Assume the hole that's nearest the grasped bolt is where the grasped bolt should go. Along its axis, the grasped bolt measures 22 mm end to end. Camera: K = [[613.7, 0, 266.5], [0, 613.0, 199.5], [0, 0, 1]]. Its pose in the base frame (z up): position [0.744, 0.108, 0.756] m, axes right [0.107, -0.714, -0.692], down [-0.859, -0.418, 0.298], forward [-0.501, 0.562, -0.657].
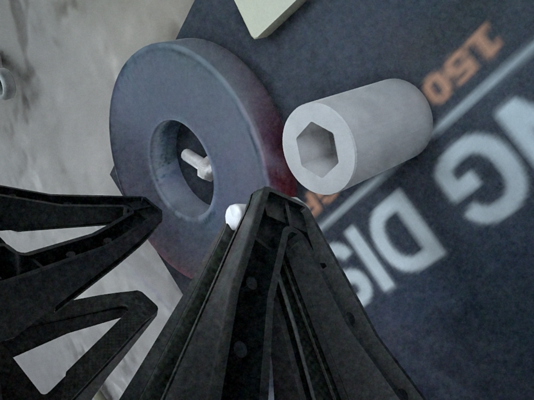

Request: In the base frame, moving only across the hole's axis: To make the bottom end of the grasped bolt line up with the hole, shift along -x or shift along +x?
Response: +x
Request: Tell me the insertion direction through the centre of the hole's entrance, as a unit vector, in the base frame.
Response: [0.00, 0.00, -1.00]
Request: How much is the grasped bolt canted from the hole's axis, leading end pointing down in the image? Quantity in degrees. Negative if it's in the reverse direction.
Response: 17.6
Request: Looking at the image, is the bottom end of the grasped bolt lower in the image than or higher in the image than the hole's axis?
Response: lower
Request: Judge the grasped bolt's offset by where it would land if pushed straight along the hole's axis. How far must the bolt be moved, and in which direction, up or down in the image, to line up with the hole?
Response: 13.7 mm up
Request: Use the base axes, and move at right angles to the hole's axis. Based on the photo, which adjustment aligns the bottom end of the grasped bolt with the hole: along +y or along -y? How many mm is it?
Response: +y, 5.8 mm
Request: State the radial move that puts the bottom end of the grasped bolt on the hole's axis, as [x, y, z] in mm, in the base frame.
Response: [13.2, 5.8, 0.0]
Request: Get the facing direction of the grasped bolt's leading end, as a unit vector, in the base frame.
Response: [-0.28, -0.15, -0.95]
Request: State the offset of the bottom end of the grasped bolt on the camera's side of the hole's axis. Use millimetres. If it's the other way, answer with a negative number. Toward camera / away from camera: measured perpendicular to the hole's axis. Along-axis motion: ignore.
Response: -4.4
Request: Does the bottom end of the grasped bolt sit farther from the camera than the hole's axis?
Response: yes
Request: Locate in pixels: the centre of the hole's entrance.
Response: (316, 150)
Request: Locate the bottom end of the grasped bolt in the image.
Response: (299, 217)
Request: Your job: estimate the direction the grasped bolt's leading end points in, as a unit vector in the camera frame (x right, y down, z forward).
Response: [0.73, 0.01, 0.68]
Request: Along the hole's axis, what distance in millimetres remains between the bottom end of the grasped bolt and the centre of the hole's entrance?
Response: 10.7 mm
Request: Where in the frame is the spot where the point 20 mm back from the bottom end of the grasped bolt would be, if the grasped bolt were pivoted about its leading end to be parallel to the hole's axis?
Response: (241, 245)
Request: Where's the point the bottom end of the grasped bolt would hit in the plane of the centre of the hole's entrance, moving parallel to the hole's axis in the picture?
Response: (326, 204)
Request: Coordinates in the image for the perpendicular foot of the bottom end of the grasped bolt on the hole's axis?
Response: (288, 160)
